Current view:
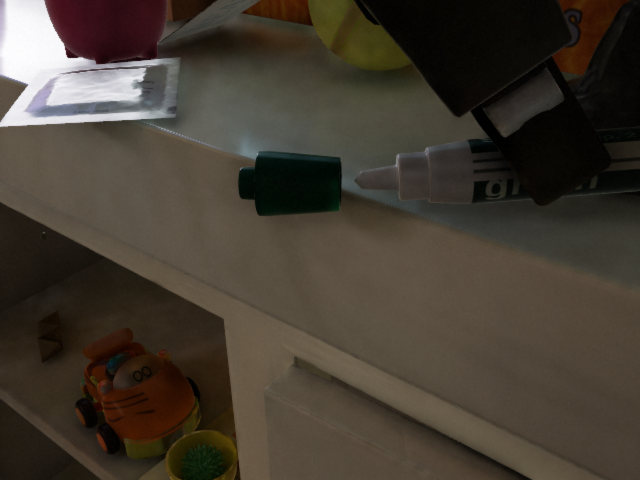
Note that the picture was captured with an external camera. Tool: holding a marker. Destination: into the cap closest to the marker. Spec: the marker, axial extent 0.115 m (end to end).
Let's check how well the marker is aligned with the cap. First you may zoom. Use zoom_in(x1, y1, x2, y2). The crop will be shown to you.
zoom_in(270, 100, 440, 270)
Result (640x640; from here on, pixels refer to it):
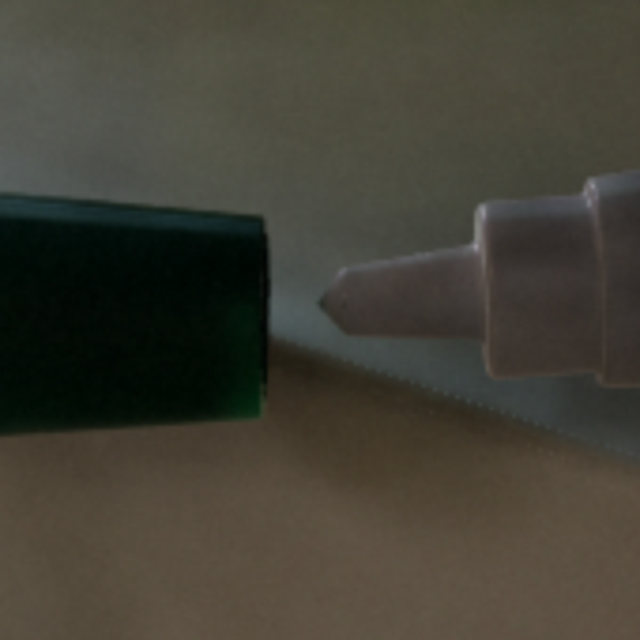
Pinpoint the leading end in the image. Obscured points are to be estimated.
[316, 304]
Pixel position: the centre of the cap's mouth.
[265, 318]
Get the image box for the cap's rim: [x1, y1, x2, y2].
[260, 229, 269, 405]
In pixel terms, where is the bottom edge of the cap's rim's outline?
[263, 406]
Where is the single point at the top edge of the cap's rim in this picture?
[266, 229]
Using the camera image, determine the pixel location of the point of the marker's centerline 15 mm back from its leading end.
[522, 288]
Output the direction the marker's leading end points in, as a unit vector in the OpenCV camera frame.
[-1.00, 0.07, 0.05]
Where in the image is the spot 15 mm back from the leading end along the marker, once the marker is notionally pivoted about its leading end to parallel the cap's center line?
[523, 307]
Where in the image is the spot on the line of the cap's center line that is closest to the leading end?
[317, 318]
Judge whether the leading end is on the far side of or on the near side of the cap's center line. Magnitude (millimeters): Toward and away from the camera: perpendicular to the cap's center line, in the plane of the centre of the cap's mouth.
Hard to tell from this view: somewhere between 14.0 mm to the near side and 11.0 mm to the far side. I'd look again from closer, or from another side.
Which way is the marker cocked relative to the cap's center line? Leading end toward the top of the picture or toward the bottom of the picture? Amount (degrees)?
down, 5.1 degrees
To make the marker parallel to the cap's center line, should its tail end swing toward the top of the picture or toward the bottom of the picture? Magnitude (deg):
down, 5.1 degrees
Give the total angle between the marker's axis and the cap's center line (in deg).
5.4 degrees
